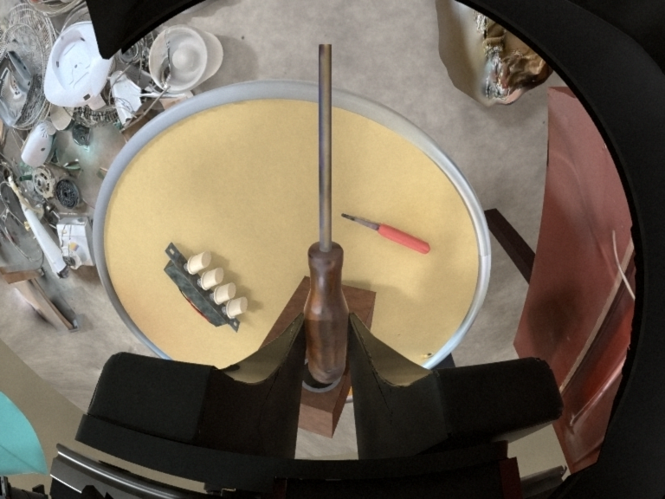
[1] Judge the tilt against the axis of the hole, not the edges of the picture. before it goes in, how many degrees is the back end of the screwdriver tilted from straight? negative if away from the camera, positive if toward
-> -2°

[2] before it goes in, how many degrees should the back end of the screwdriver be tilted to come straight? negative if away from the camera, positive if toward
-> +2°

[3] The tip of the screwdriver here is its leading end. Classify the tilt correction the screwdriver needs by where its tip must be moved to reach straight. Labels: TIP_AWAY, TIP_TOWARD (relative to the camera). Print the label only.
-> TIP_AWAY

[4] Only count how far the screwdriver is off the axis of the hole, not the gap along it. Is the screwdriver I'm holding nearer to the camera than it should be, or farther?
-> It's nearer than it should be.

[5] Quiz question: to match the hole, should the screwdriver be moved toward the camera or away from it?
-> Away from it

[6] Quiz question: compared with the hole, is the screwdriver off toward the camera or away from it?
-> Toward it

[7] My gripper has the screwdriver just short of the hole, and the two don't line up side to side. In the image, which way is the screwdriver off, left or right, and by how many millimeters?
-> Right, 4 mm
